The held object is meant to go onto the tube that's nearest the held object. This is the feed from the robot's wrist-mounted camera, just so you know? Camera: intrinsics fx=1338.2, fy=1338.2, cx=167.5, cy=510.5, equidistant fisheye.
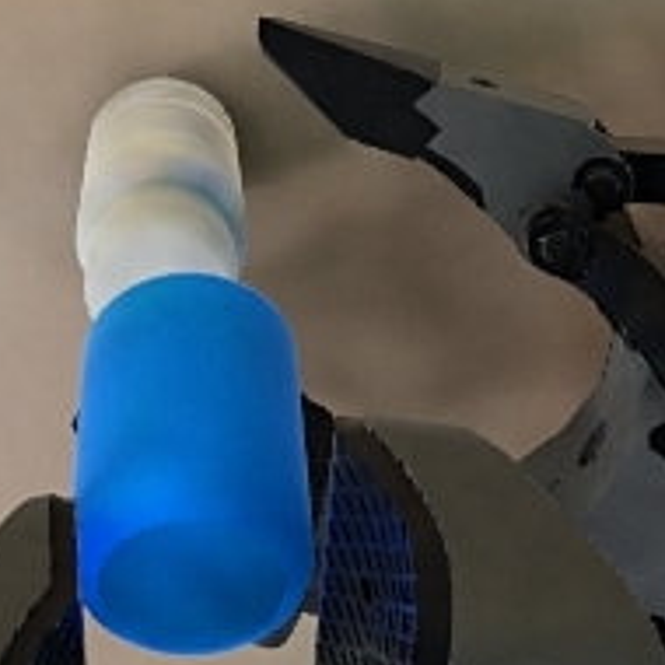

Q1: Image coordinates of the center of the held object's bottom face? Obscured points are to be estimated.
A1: [189, 359]

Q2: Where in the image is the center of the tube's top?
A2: [162, 290]

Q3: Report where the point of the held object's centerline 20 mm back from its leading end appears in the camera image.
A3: [190, 475]

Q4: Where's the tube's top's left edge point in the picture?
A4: [83, 292]

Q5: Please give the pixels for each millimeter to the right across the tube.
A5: 7.2

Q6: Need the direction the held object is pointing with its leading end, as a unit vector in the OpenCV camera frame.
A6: [0.01, -0.69, 0.72]

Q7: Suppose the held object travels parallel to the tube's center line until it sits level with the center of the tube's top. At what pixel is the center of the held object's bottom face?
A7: [185, 247]

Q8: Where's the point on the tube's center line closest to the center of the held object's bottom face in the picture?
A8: [162, 408]

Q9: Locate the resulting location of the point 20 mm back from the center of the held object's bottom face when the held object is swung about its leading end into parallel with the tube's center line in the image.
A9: [192, 453]

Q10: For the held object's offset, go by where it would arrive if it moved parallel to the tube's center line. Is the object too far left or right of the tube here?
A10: right

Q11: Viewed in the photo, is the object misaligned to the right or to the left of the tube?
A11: Right

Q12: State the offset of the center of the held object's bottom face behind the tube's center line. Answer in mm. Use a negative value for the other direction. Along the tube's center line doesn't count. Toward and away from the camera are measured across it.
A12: -6.5

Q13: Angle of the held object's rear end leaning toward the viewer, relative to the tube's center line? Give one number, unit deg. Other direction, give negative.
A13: -8

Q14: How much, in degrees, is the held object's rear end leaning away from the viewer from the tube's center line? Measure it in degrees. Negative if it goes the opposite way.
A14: 8
